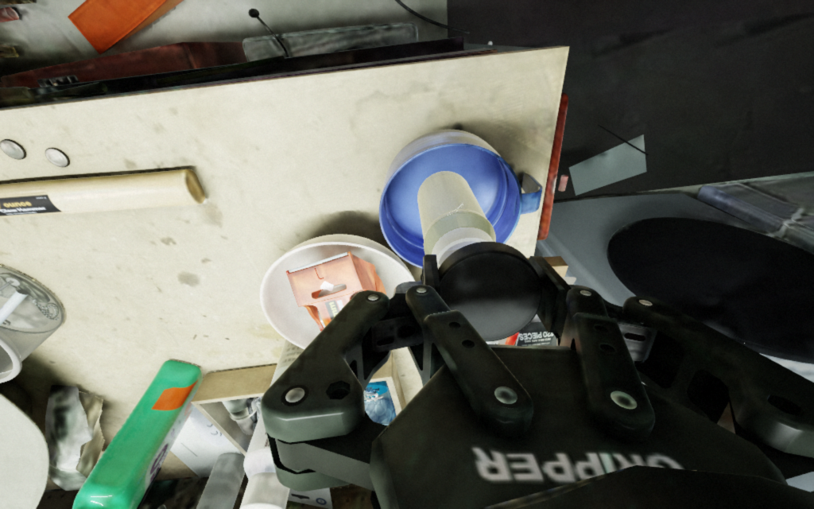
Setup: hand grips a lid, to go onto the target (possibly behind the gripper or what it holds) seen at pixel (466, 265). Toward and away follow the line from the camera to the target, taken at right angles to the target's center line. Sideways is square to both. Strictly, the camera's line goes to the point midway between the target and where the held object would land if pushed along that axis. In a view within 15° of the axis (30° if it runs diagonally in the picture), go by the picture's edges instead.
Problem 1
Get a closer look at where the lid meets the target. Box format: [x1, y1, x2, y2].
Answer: [340, 170, 530, 360]
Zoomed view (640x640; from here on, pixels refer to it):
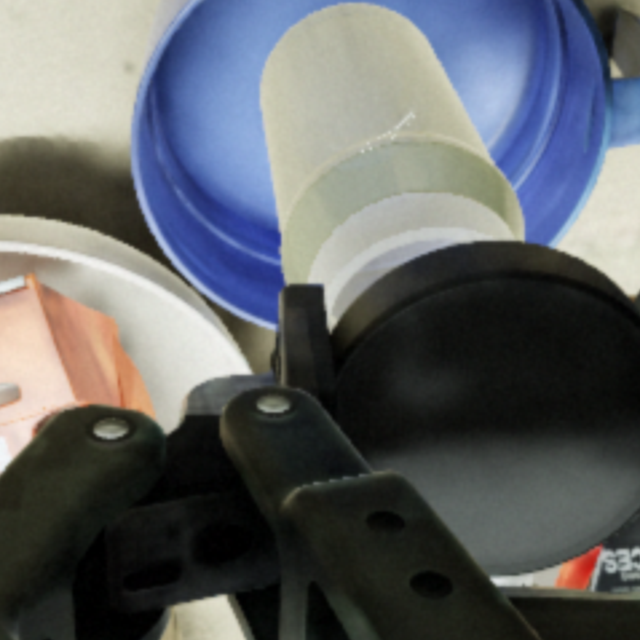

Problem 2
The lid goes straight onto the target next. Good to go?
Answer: No. Swing the lid's tail end 11 deg away from the camera, pivoting on its leading end. Move the lid 4.5 mm left and 10.4 mm away from the camera. Then slide it straight on.

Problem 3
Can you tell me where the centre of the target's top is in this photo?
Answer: [426, 322]

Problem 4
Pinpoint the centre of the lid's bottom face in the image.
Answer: [482, 395]

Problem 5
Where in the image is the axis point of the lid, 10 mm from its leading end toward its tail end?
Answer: [495, 432]

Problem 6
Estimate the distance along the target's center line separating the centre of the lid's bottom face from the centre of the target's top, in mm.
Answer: 33.2
